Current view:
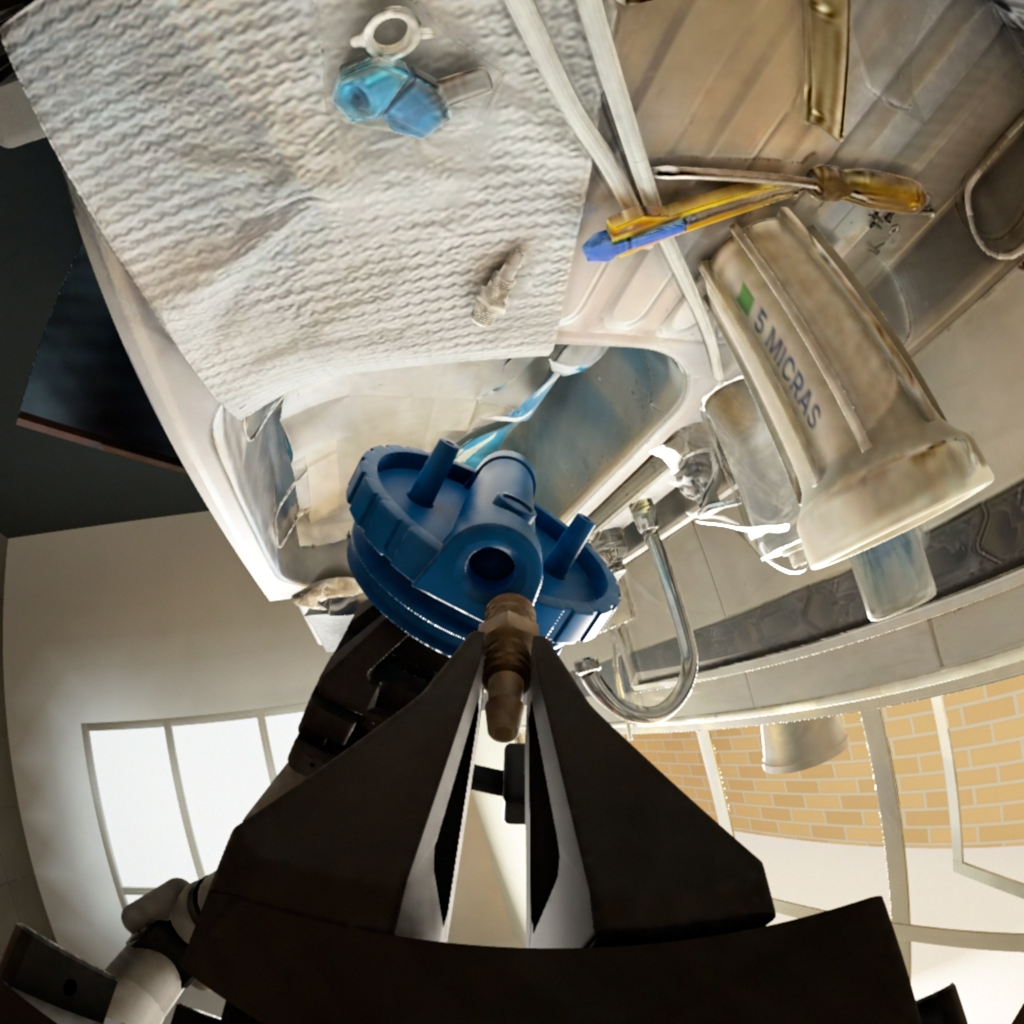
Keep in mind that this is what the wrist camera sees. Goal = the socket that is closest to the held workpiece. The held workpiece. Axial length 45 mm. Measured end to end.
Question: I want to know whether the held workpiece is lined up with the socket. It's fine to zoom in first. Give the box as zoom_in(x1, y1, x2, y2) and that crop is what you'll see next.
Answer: zoom_in(390, 520, 630, 760)
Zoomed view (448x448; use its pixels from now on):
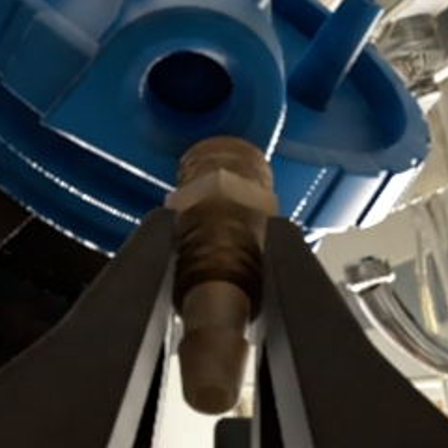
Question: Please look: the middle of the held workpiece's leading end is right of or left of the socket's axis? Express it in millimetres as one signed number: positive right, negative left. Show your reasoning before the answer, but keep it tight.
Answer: Leading end at (225, 174), socket at (187, 100)
Gap along the axis ≈ 3.6 mm
Pushed straight in, it lands at (225, 162)
Its miss has a component of 44.6 px right
Scale that way ≈ 6.93 px/mm
Offset = 44.6 / 6.93 = 6.4 mm
Final answer: 6.4
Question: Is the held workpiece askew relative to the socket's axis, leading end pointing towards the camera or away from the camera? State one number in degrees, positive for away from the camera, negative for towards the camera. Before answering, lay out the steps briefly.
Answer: If it were straight, the held workpiece would be seen about 29° from end-on
It's seen about 32° from end-on
Its back end leans 32 - 29 = 3° away from the camera, so its leading end points towards the camera
Final answer: -3
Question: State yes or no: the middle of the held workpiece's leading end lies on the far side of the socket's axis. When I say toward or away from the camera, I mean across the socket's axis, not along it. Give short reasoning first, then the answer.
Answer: Leading end at (225, 174), socket at (187, 100)
Gap along the axis ≈ 3.6 mm
Pushed straight in, it lands at (225, 162)
Its miss has a component of 57.7 px away from the camera
Scale that way ≈ 6.2 px/mm
Offset = 57.7 / 6.2 = 9.3 mm
Final answer: Yes
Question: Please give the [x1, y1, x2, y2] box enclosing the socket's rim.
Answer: [127, 44, 247, 154]
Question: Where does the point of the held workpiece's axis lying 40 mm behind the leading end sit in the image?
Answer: (213, 369)
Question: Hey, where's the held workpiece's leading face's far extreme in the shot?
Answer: (220, 212)
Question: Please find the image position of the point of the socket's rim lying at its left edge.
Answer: (126, 94)
